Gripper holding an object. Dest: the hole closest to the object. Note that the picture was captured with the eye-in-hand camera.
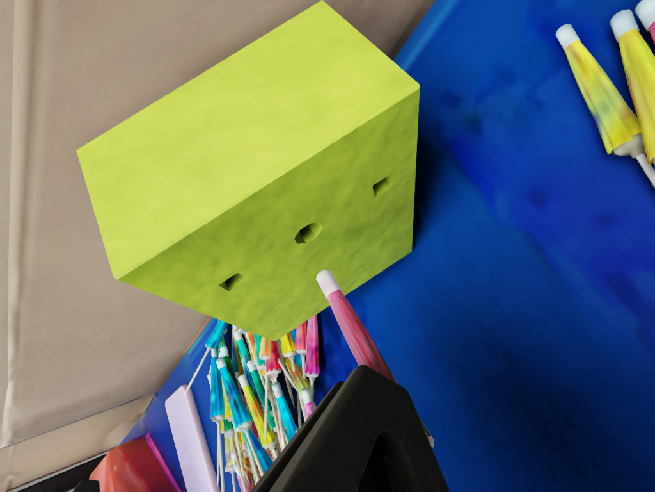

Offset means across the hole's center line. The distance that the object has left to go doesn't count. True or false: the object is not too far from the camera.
False
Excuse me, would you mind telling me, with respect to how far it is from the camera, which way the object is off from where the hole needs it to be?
Too far from the camera
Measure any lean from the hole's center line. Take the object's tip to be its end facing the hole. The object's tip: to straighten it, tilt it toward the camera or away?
Toward, by 3°.
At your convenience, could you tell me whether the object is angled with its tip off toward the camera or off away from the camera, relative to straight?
Away
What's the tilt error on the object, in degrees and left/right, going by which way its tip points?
4° right
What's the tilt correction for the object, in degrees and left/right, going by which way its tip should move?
4° left
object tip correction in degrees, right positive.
-4
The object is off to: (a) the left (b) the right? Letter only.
a
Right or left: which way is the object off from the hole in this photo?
It's off to the left.
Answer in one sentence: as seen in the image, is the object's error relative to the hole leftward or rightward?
Its error is leftward.
